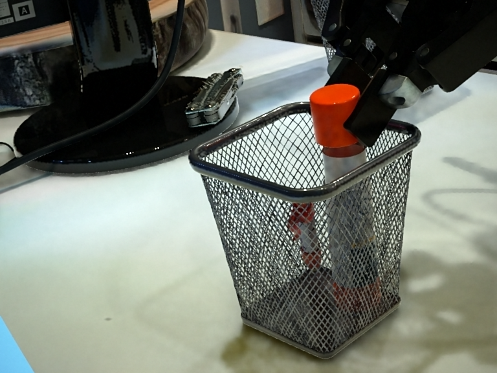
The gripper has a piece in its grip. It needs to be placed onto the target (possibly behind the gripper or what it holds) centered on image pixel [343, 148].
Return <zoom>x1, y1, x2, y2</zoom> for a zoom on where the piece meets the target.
<zoom>280, 70, 390, 180</zoom>
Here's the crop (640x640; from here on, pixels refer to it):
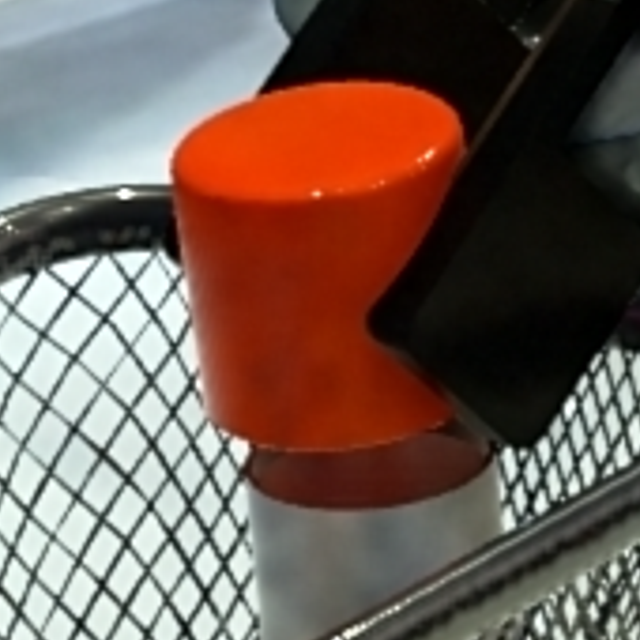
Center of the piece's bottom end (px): (348, 385)
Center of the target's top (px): (369, 457)
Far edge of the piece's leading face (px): (343, 324)
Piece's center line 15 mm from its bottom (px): (327, 239)
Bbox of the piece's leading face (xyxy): [203, 321, 494, 452]
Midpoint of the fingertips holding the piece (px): (334, 351)
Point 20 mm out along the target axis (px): (352, 258)
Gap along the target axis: 7.0 mm
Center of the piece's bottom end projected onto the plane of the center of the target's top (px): (354, 455)
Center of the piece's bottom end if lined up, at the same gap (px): (363, 387)

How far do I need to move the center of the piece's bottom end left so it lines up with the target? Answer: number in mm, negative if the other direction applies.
-1.4

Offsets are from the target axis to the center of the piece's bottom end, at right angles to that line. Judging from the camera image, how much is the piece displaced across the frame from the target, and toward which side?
1.4 mm toward the left

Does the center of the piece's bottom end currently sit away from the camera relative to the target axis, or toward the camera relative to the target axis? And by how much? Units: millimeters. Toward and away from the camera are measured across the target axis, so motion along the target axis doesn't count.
0.8 mm away

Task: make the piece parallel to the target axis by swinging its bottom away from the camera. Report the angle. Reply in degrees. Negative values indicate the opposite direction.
-2.6

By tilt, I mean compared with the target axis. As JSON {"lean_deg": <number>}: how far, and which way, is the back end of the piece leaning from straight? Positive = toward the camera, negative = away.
{"lean_deg": 2.6}

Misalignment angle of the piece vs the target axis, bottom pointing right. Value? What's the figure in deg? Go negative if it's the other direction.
2.7

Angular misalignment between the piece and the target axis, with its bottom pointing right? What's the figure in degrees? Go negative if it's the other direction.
2.7
